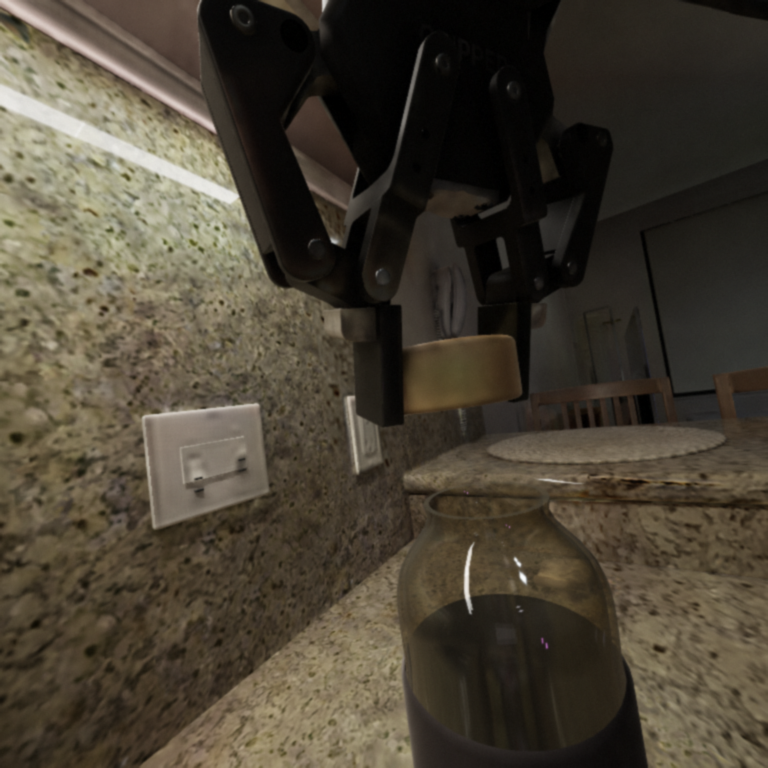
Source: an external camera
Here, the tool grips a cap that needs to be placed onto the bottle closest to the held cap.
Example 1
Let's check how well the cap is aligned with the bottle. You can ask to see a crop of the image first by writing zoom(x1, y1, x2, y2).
zoom(340, 330, 630, 620)
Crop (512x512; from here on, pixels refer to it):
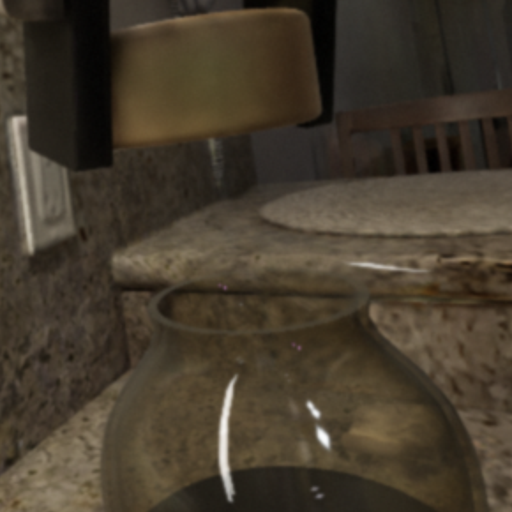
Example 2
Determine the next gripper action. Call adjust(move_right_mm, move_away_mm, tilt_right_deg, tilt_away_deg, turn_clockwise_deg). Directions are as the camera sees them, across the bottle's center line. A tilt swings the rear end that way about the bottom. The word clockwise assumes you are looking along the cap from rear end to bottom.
adjust(6.8, -5.3, -1, 1, 0)
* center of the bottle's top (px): (253, 295)
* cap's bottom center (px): (193, 134)
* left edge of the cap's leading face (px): (75, 148)
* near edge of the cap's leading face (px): (191, 143)
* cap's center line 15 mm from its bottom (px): (183, 61)
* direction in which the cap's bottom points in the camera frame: [0.13, 0.99, -0.03]
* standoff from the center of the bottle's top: 31.8 mm
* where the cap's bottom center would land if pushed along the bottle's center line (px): (216, 290)
